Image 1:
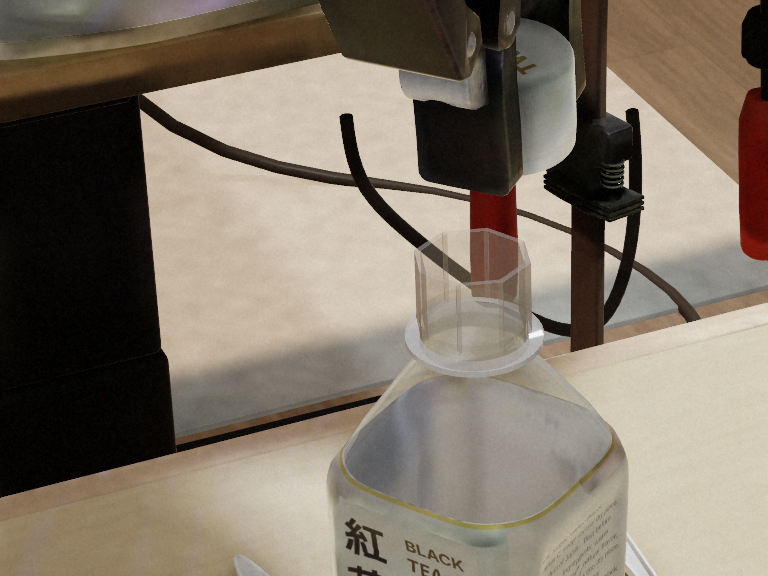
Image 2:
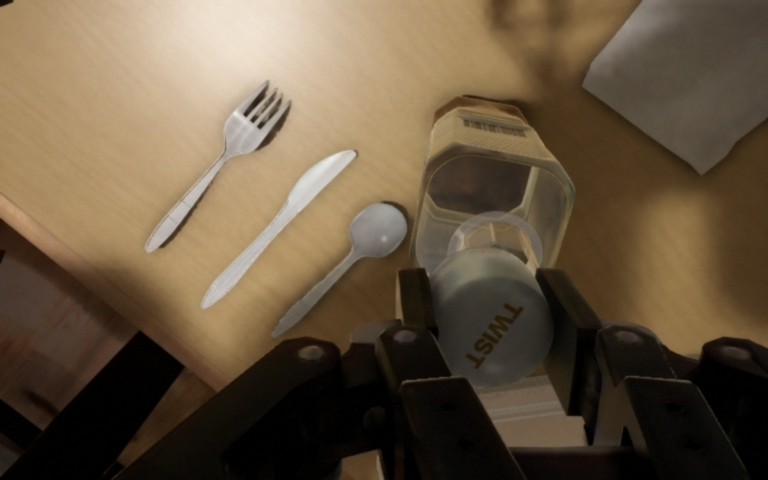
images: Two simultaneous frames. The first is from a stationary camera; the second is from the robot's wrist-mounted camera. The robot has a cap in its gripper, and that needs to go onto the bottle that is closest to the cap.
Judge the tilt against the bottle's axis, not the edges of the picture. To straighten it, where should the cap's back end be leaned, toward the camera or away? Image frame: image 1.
It should be leaned away from the camera.

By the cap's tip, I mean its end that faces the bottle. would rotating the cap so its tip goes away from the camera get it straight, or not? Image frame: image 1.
no

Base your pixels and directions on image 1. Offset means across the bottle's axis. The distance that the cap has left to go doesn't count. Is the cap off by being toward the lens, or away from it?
Away from the lens, 5 mm.

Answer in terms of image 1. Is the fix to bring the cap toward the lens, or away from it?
Toward the lens, 5 mm.

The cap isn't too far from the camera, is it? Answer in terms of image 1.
Yes, it is.

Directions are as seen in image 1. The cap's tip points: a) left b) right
a

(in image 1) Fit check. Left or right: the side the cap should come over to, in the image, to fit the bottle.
Left
